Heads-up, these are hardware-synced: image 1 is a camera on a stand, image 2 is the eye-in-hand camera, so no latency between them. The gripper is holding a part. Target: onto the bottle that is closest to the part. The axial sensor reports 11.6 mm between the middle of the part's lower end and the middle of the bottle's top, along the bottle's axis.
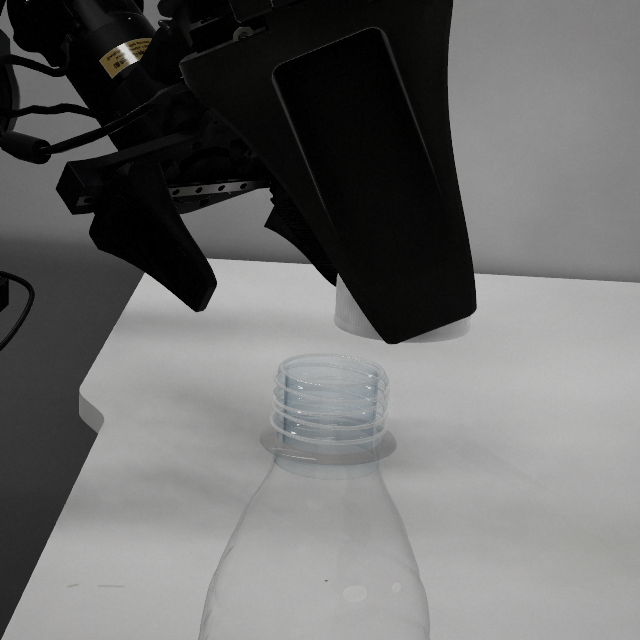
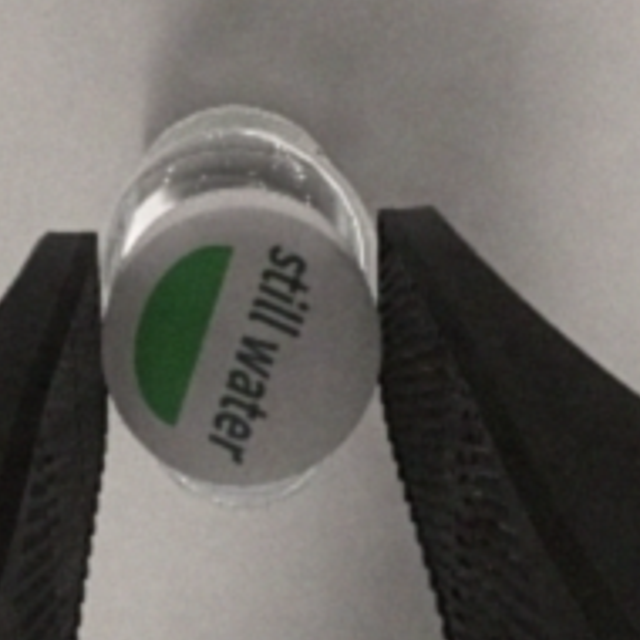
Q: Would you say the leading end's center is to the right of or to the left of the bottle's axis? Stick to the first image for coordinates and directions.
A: right

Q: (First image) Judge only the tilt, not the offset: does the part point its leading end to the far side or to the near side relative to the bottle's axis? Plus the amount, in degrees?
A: 0°

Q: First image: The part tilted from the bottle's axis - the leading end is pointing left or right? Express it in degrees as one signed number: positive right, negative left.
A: 1
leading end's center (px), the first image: (402, 323)
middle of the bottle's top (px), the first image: (332, 367)
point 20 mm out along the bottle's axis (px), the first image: (337, 284)
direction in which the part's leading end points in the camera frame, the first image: [-0.03, 0.97, 0.26]
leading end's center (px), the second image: (240, 318)
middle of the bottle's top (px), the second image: (243, 413)
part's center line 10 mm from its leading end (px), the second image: (241, 343)
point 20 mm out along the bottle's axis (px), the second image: (246, 475)
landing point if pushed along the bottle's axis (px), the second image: (239, 295)
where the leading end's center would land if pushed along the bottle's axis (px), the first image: (398, 372)
